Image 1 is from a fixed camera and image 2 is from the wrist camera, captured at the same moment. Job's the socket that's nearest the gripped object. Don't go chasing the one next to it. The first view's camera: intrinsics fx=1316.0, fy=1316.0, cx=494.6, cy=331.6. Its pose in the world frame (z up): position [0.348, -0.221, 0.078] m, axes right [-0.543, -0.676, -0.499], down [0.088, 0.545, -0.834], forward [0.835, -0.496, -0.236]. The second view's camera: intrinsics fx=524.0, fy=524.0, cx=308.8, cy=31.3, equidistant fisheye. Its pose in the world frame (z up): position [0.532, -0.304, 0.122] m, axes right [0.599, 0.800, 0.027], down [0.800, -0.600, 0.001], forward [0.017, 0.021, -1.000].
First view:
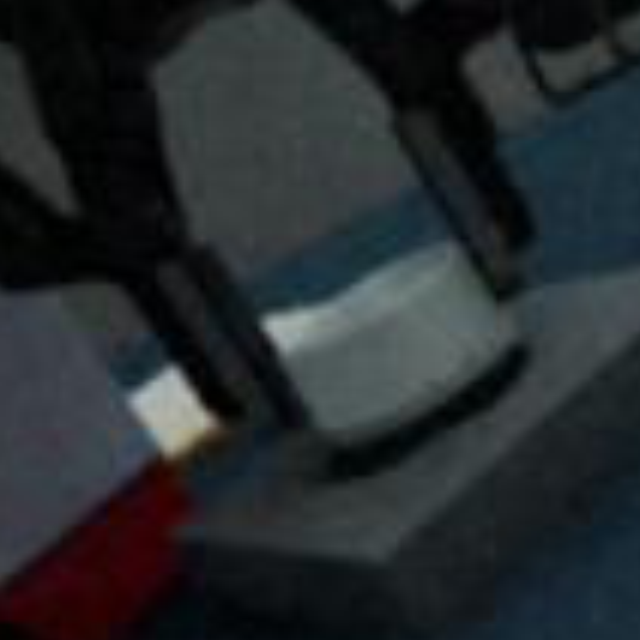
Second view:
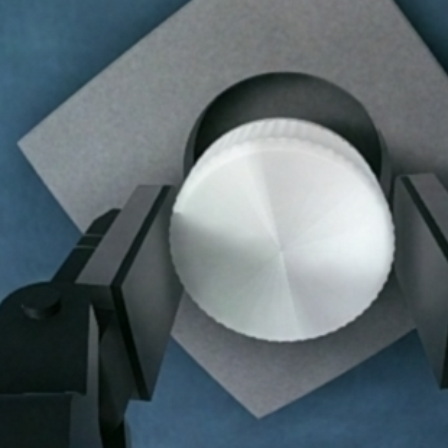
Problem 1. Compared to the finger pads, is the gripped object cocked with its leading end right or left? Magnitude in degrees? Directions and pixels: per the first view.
0 deg
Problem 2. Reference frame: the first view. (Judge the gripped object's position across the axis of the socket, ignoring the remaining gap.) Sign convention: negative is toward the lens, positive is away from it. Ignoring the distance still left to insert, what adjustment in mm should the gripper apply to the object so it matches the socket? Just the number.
-7.0
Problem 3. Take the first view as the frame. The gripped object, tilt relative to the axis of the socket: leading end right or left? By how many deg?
right, 1 deg
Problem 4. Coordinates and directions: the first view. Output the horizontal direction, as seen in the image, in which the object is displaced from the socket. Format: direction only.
right
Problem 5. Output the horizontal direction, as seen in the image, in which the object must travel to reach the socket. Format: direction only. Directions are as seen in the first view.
left
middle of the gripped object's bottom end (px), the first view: (422, 383)
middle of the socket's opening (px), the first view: (426, 410)
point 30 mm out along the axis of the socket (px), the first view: (339, 270)
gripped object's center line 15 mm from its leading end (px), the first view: (380, 316)
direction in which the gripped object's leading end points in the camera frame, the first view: [0.51, 0.83, 0.23]
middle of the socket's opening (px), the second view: (286, 177)
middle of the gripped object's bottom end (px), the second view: (283, 214)
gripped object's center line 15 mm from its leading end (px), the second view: (282, 242)
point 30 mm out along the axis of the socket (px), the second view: (283, 229)
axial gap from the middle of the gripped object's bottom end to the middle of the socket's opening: 2.9 mm
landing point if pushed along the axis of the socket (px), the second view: (283, 209)
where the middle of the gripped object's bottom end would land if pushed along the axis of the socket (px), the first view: (430, 396)
